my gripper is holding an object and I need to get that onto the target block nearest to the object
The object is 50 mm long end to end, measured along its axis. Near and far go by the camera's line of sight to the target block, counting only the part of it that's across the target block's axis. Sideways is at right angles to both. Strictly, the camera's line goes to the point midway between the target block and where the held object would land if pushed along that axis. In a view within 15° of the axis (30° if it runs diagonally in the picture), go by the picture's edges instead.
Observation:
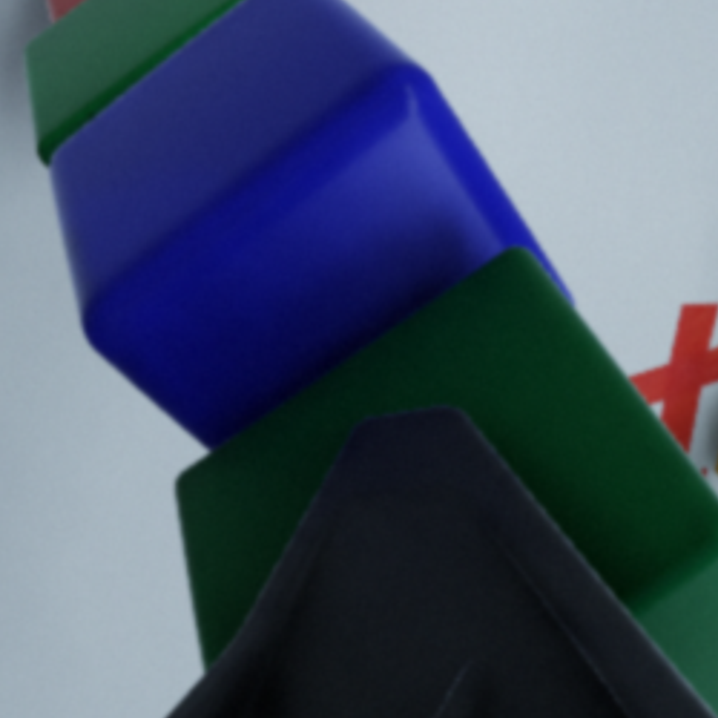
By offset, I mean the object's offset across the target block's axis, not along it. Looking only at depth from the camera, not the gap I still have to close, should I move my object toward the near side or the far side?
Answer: Toward the near side.
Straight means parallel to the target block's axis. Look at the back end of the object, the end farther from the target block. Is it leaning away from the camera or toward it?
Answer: Toward it
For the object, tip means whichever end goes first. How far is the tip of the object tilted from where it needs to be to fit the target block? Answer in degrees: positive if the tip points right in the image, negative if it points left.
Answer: +6°
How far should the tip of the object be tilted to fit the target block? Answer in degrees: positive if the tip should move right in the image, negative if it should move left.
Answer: -6°
